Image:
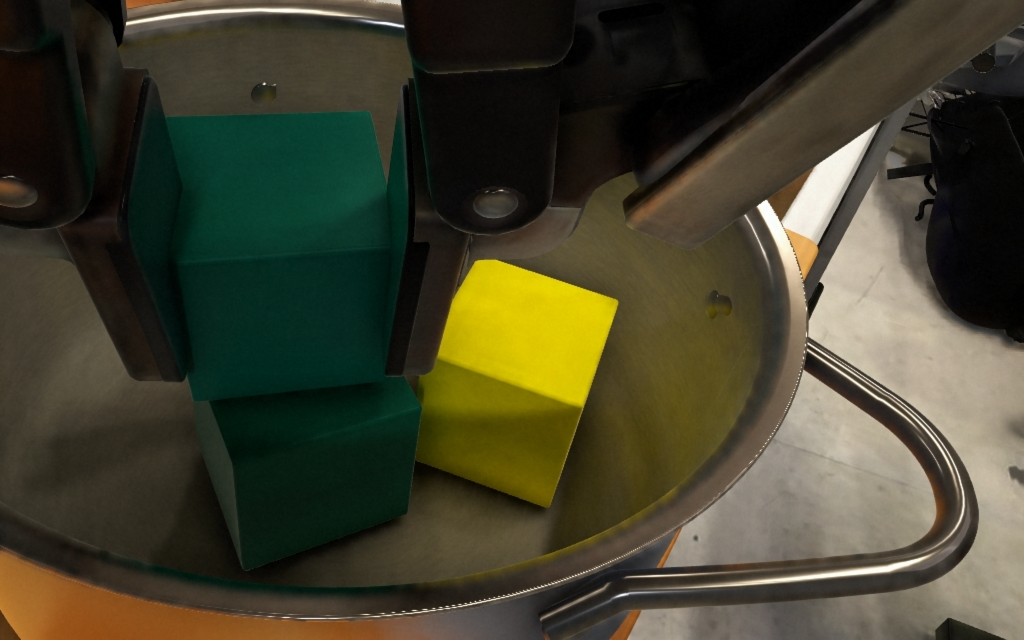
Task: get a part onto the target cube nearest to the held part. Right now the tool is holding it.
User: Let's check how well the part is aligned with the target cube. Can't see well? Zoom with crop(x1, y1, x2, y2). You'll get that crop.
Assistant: crop(70, 60, 590, 580)
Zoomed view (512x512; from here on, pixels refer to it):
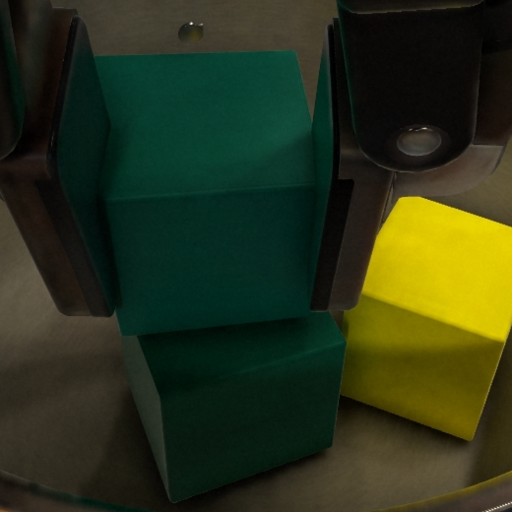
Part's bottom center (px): (215, 255)
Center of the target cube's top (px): (227, 301)
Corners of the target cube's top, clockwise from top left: (108, 262), (281, 224), (349, 342), (159, 398)
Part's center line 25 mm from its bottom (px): (205, 139)
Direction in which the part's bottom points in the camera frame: [-0.14, 0.65, 0.75]
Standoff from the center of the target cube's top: 3.3 mm
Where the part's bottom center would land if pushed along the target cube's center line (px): (215, 269)
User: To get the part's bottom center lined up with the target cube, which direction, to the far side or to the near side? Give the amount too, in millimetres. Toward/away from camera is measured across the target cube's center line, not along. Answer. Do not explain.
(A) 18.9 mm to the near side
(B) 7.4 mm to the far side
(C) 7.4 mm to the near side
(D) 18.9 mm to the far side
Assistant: C
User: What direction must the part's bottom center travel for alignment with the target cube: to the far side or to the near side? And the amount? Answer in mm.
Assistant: Near side, 7.4 mm
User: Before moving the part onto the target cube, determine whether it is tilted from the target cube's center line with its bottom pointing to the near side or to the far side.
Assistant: Far side
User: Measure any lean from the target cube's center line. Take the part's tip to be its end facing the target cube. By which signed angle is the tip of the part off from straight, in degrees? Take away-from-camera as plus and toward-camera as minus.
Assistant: +6.0°
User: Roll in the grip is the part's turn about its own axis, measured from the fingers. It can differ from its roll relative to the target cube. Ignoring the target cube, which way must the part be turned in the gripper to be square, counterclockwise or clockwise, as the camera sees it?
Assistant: It must be turned clockwise in the gripper.
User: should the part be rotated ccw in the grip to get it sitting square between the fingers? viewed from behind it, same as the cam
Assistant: no
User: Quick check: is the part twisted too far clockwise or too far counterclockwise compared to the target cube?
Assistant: clockwise
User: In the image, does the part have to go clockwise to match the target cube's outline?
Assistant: No.
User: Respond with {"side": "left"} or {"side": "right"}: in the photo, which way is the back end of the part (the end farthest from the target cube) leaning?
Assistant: {"side": "left"}
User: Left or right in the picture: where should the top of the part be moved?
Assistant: Right
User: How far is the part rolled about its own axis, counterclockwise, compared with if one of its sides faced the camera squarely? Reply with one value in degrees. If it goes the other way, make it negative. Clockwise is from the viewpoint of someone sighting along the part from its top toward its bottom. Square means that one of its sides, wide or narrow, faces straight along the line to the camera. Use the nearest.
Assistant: +0.6
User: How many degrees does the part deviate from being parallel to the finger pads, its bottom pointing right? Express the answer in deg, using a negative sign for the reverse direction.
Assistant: -0.9
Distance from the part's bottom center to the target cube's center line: 7.6 mm
